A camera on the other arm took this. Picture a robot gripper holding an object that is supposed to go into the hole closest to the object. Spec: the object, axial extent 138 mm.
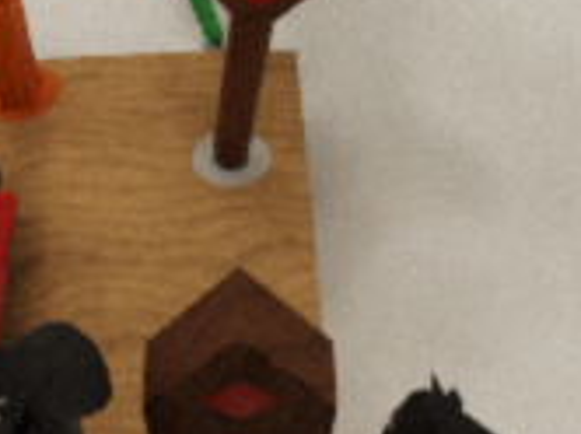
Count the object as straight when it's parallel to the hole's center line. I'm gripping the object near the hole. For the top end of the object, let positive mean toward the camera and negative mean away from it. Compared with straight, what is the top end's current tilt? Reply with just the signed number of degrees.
9.6

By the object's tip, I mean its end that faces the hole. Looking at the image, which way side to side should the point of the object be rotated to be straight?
Right

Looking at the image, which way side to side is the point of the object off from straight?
Left
